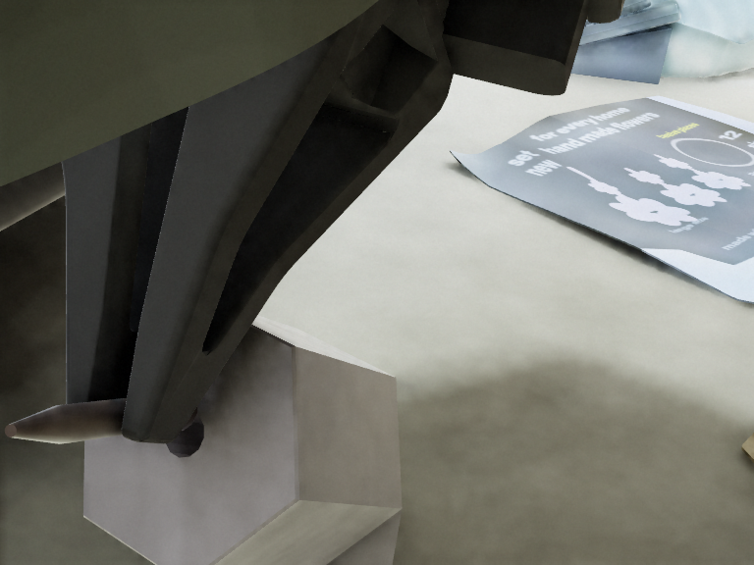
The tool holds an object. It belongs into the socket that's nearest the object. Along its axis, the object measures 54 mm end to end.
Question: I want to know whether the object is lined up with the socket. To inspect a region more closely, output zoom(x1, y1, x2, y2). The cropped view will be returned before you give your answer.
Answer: zoom(0, 240, 290, 530)
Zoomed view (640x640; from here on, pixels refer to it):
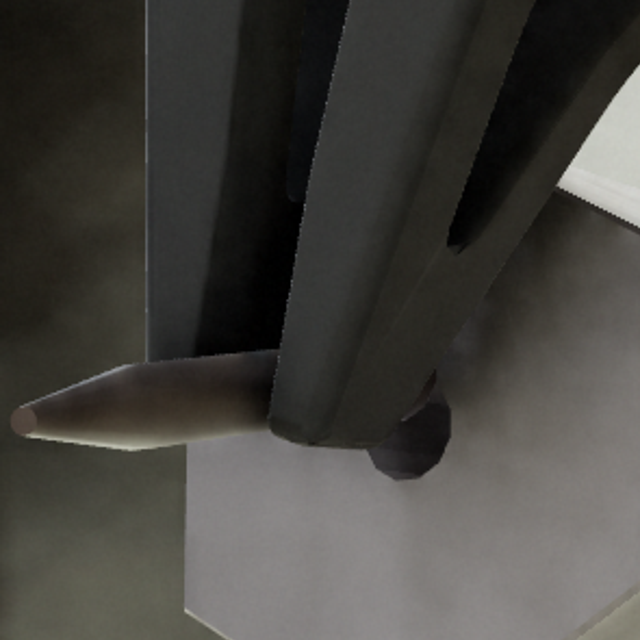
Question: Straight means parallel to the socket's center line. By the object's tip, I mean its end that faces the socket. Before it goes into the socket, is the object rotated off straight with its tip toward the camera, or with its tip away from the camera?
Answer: It's rotated with its tip away from the camera.
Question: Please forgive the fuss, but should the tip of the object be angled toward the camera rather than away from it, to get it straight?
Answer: Yes
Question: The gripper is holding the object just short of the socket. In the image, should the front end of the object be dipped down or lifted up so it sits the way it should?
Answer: down
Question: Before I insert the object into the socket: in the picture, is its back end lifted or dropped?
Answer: Dropped
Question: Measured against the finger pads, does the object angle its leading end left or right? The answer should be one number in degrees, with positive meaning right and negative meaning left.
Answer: 1
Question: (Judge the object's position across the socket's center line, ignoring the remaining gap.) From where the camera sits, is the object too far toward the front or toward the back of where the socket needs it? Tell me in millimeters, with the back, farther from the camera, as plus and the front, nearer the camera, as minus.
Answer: -0.7 mm
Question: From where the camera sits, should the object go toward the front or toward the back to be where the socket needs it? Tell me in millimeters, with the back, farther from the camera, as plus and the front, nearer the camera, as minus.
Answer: +0.7 mm
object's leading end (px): x=399, y=373
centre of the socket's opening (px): x=407, y=427
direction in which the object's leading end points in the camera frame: [0.22, 0.06, 0.97]
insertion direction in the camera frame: [0.44, 0.20, 0.88]
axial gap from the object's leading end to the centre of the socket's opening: 3.3 mm
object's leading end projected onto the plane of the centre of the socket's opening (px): x=424, y=378
